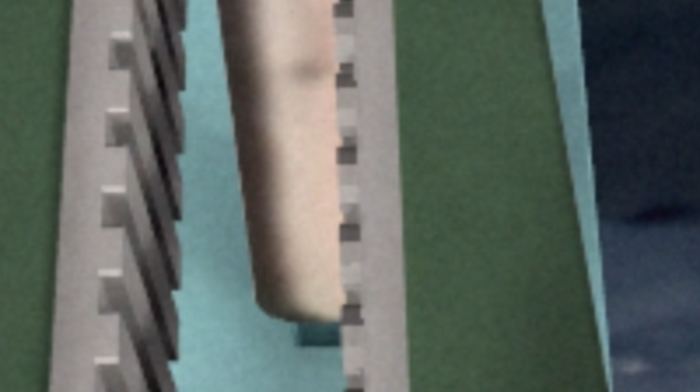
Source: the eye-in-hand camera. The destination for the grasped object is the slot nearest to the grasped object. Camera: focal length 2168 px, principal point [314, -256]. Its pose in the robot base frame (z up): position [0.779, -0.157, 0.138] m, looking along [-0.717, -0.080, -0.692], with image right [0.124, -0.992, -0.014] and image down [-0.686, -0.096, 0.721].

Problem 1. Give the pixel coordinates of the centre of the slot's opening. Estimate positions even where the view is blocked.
[365, 330]

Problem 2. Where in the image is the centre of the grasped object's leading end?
[326, 318]

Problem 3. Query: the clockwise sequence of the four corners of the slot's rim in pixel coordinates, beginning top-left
[290, 317], [441, 313], [442, 344], [290, 348]

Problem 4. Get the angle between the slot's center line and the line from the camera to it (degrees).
29°

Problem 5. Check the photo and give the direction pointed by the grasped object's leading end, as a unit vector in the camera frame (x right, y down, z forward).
[0.07, 0.81, 0.58]

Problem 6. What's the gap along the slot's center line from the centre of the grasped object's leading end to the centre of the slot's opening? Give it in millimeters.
2 mm

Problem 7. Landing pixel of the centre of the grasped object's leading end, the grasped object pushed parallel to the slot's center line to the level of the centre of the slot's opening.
[327, 329]

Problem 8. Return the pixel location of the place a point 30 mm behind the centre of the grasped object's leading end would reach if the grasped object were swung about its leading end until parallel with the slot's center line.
[302, 112]

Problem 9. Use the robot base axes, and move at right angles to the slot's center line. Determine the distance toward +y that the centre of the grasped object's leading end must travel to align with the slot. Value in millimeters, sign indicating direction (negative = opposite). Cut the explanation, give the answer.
-3

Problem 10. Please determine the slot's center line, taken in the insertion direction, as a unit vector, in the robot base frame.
[-0.98, -0.19, 0.00]

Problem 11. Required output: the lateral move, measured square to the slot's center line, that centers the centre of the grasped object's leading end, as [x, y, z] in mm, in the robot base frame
[0.6, -3.1, 0.2]

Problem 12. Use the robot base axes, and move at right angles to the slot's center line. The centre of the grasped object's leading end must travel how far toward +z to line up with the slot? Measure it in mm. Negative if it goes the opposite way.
0

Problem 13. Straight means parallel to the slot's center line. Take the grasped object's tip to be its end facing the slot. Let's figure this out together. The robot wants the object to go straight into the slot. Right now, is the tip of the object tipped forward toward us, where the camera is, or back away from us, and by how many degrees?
Forward toward us, 11 degrees.

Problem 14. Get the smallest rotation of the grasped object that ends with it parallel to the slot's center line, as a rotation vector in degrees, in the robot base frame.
[2, -10, -1]

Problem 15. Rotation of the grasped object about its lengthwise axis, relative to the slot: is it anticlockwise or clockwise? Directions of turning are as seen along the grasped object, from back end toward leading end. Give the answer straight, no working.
anticlockwise

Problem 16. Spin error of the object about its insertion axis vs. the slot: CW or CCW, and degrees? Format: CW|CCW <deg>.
CCW 3
